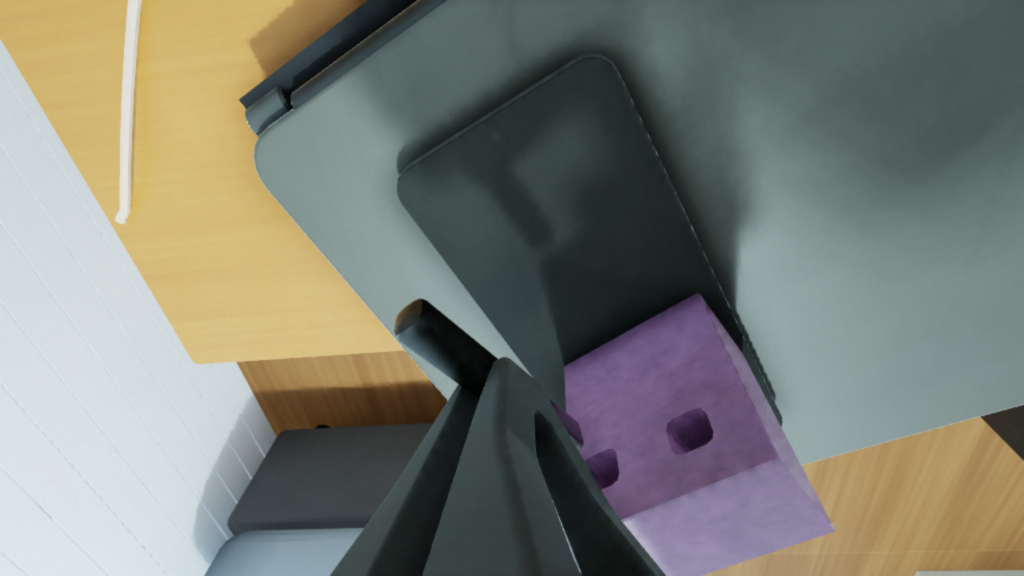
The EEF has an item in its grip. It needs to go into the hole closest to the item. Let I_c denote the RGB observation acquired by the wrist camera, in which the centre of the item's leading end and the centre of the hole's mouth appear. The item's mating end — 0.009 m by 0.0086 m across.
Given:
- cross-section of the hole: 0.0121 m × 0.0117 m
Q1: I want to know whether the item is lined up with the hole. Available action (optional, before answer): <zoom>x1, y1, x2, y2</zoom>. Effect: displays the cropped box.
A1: <zoom>500, 390, 640, 530</zoom>
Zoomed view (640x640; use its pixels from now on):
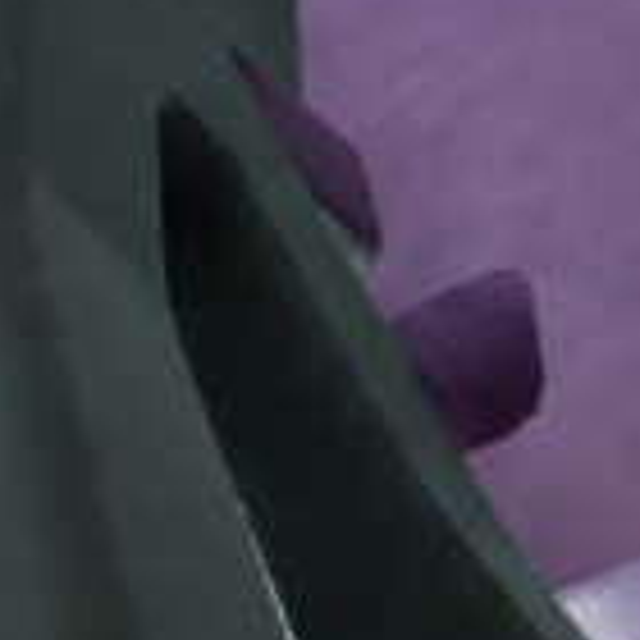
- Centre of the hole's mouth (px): [456, 369]
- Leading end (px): [320, 229]
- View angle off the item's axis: 42°
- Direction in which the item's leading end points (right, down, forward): [0.61, 0.58, 0.53]
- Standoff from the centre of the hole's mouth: 14.3 mm
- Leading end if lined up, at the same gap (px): [320, 237]
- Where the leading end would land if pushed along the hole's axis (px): [456, 361]
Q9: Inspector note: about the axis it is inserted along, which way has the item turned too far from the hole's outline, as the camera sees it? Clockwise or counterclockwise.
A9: counterclockwise
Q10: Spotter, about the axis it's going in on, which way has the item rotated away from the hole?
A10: Counterclockwise
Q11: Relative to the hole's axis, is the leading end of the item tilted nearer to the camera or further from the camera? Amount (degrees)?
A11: Further, 10°
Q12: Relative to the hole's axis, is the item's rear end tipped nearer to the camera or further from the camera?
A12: Nearer
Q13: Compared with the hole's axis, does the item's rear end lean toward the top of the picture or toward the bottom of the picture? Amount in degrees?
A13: Down, 5°
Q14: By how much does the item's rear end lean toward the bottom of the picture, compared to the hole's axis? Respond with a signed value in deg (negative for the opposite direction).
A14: 5
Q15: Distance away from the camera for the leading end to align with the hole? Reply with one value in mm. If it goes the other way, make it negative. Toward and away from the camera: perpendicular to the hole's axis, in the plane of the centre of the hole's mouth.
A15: -0.4
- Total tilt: 11°
